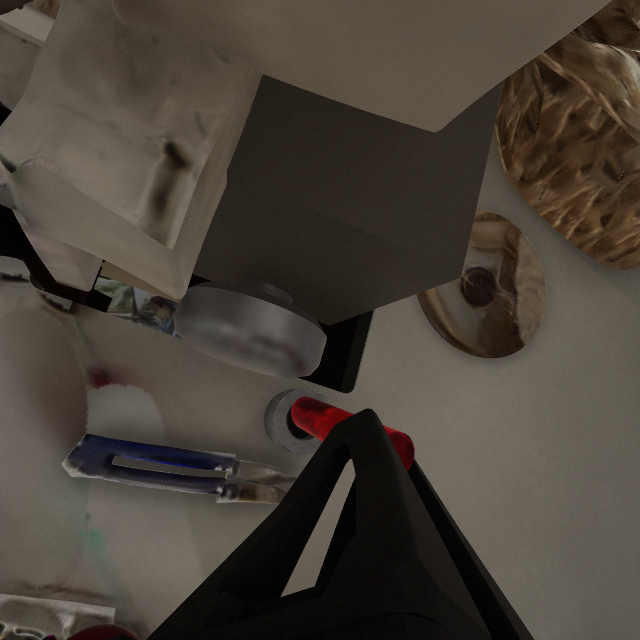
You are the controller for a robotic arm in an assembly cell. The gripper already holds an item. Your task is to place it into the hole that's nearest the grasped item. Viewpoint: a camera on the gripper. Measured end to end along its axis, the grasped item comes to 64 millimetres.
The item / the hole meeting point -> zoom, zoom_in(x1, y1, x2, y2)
zoom_in(200, 340, 330, 470)
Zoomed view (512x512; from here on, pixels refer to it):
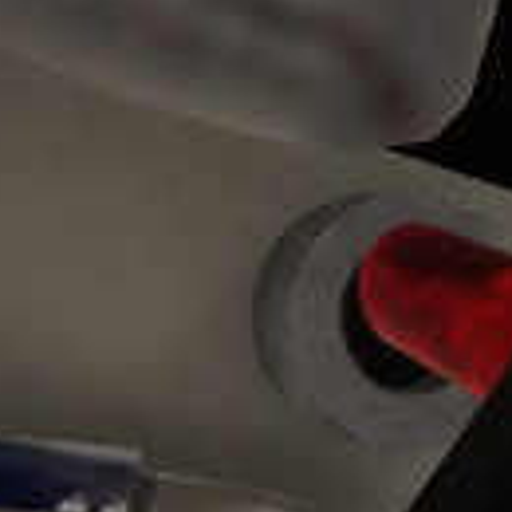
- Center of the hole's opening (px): (411, 317)
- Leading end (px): (413, 285)
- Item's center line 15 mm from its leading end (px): (472, 311)
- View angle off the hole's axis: 16°
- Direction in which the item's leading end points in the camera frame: [-0.41, 0.02, 0.91]
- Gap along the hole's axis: 29.9 mm
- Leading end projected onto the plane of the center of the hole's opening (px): (344, 282)
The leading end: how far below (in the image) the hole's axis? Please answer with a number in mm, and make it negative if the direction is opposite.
-4.1
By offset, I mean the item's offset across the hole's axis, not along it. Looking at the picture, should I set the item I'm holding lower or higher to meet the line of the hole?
lower
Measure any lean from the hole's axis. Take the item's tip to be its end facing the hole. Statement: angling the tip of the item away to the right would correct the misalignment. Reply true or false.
true
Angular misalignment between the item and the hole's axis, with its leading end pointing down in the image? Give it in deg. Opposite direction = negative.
-9
